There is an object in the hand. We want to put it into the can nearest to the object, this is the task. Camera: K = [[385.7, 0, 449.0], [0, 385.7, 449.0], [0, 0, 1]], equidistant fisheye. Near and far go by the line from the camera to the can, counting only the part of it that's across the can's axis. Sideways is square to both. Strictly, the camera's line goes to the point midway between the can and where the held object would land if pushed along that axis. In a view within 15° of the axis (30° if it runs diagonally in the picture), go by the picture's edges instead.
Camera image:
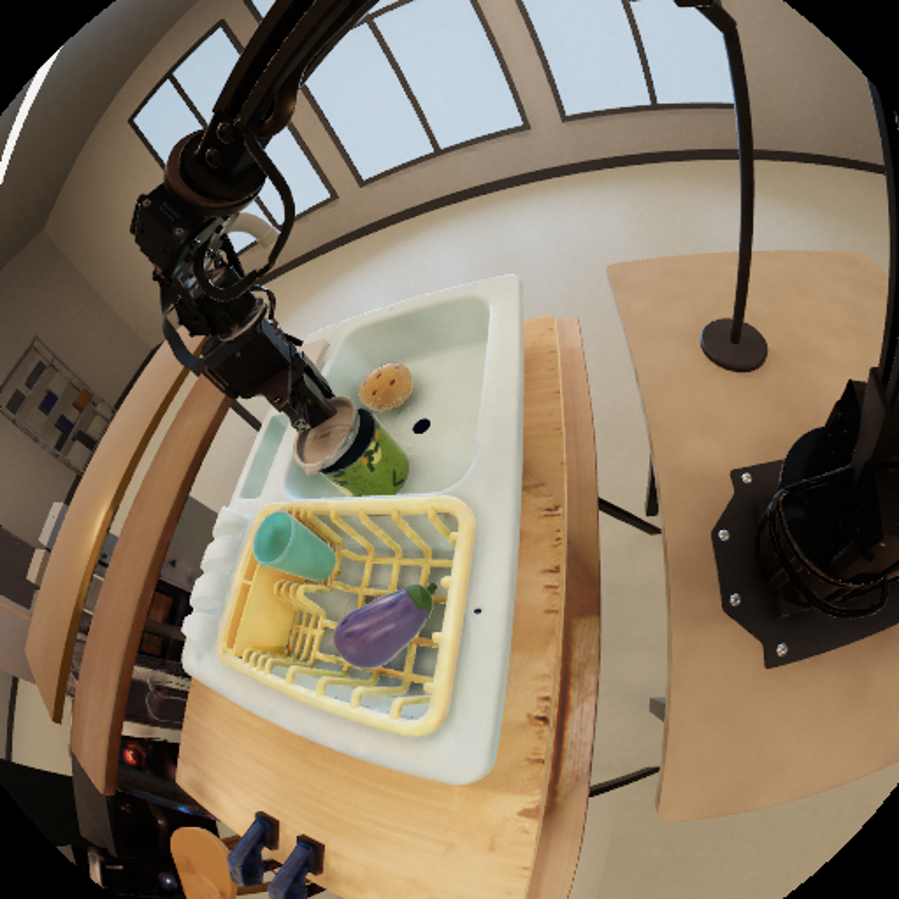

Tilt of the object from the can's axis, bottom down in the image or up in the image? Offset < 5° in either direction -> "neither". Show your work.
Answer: Bottom at (330, 436)
10 mm back along its center line: (322, 429)
If it were straight, that would be at (322, 429)
The difference has a component of 0.8 px down in the image
At about 1.3 px/mm, that's 0.8 / 1.3 = 0.6 mm
Its back end leans asin(0.6 / 10) = 3° that way, so its bottom points up in the image
=> neither

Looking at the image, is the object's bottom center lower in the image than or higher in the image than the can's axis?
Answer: lower

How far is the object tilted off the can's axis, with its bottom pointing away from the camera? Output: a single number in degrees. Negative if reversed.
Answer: -1
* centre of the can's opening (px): (341, 439)
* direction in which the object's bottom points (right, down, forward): [0.43, 0.51, 0.74]
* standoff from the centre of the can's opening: 6.2 mm
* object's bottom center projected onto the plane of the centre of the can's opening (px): (334, 441)
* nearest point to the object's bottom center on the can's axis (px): (337, 434)
